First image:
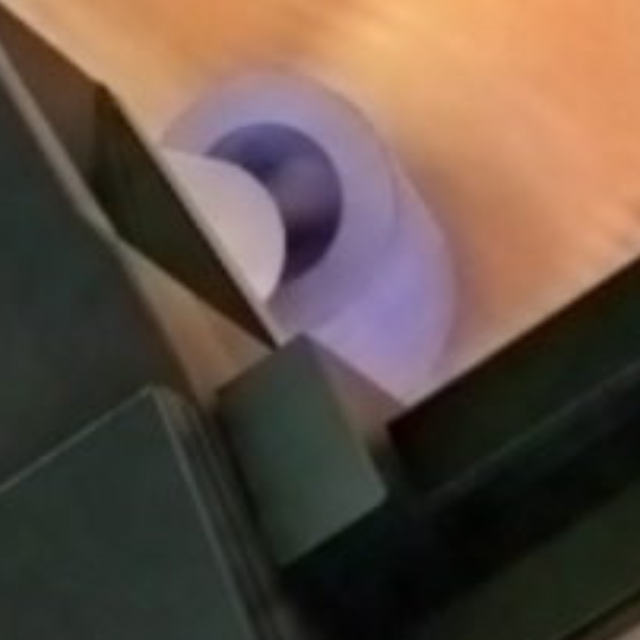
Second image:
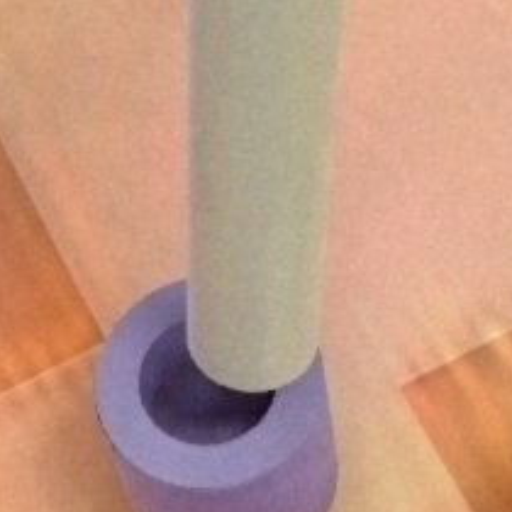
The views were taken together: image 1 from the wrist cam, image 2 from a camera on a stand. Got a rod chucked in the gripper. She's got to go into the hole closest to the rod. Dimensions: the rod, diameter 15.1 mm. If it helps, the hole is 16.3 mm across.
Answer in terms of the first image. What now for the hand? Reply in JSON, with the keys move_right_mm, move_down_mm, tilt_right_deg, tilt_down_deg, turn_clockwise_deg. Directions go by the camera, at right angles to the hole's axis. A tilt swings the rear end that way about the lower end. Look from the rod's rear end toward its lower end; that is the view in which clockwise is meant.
{"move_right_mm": 4.5, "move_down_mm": -4.6, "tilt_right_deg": 2, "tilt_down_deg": -14, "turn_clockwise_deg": 0}
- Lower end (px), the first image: (211, 241)
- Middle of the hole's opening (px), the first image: (263, 202)
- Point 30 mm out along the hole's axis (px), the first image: (173, 99)
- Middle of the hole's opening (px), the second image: (207, 379)
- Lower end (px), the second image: (252, 339)
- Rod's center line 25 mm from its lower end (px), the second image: (257, 202)
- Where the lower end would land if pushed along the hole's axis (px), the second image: (255, 353)
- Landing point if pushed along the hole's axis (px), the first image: (223, 253)
